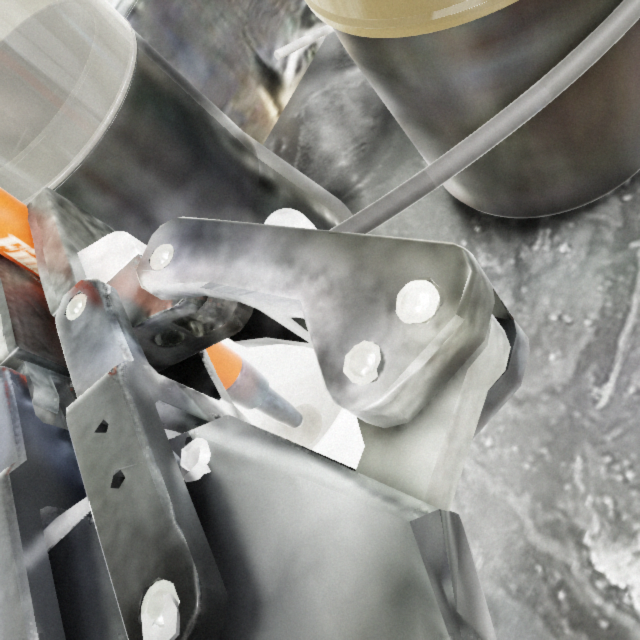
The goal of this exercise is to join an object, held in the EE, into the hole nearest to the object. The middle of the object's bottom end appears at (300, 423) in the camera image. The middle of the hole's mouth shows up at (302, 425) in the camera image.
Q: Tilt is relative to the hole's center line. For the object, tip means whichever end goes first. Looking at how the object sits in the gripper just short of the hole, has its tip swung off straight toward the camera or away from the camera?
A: Its tip has swung 11° toward the camera.

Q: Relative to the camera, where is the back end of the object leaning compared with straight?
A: Away from the camera

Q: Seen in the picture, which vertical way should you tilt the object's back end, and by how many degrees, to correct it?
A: Down, 4°

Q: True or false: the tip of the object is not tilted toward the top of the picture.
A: True

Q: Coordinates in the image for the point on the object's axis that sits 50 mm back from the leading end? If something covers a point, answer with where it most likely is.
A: (190, 349)

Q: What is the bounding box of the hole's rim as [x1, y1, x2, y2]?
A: [284, 403, 322, 447]

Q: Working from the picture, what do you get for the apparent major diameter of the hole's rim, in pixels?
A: 45 px

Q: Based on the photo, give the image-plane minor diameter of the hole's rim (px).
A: 36 px

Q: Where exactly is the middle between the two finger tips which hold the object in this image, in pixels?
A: (49, 245)

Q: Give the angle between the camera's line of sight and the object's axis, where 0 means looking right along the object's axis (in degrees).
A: 47°

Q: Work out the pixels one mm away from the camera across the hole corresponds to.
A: 2.5

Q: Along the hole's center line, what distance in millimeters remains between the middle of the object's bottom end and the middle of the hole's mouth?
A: 1 mm

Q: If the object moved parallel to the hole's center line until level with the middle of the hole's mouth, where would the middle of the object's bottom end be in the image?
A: (302, 424)

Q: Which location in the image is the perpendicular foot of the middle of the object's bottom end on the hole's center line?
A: (301, 424)
